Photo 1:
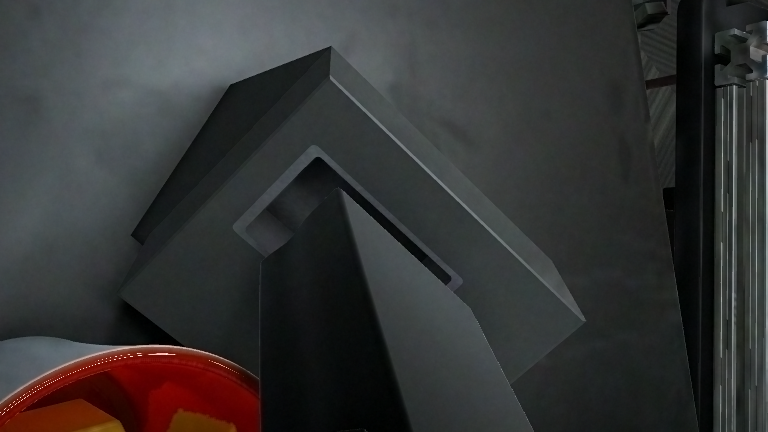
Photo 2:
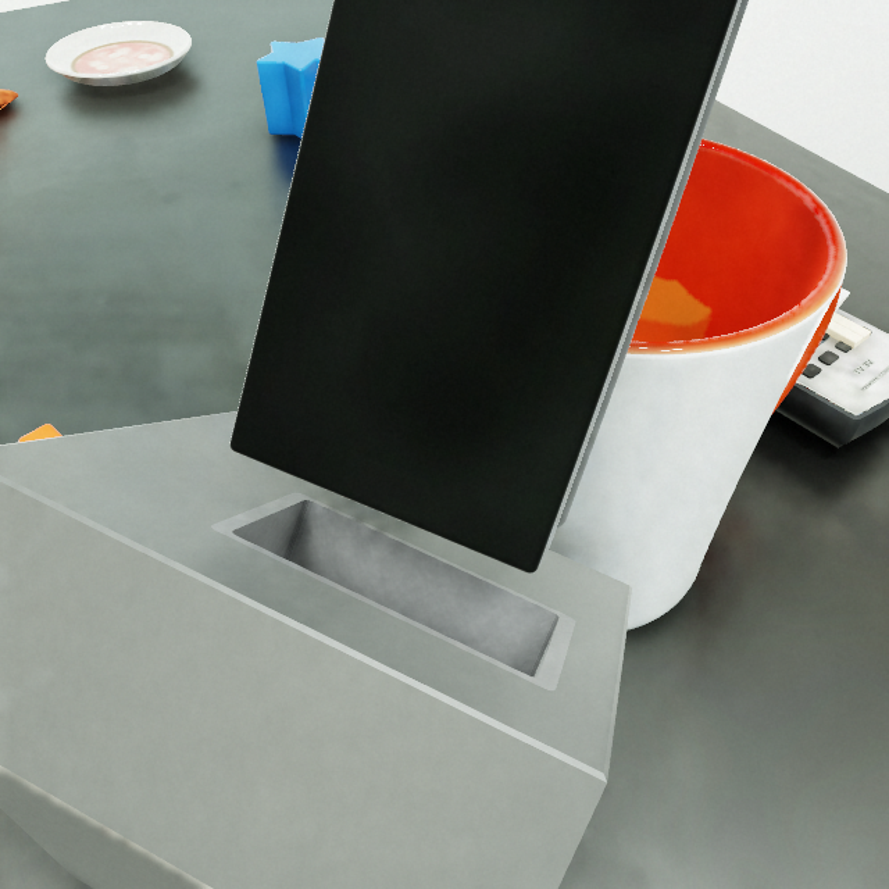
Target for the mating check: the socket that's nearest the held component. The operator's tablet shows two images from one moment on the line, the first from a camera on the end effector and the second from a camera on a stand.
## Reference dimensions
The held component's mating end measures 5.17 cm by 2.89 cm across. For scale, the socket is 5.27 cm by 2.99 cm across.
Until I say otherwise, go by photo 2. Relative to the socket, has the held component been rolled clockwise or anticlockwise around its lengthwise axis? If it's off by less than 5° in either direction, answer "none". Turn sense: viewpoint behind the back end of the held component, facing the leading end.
none
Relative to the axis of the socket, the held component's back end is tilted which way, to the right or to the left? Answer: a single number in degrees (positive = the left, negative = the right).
4
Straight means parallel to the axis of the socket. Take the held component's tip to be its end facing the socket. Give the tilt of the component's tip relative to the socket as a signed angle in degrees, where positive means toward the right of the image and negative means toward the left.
+4°
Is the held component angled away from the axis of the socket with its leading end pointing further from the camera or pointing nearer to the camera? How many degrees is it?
4° further
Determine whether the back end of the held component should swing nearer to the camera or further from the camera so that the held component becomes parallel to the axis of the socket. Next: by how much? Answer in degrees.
4° further
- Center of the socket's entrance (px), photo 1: (350, 255)
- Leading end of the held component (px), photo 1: (368, 286)
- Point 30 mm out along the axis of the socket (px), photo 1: (351, 307)
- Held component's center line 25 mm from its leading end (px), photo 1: (381, 332)
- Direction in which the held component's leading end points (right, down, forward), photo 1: [-0.14, -0.35, 0.93]
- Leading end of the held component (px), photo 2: (404, 491)
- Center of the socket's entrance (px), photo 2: (405, 576)
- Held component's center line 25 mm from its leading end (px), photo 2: (447, 347)
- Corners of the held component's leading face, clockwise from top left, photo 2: (223, 453), (307, 425), (565, 525), (533, 579)
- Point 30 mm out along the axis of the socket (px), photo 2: (469, 412)
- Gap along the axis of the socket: 14 mm
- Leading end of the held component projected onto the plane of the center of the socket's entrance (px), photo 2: (376, 566)
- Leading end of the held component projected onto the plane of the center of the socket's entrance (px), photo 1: (366, 263)
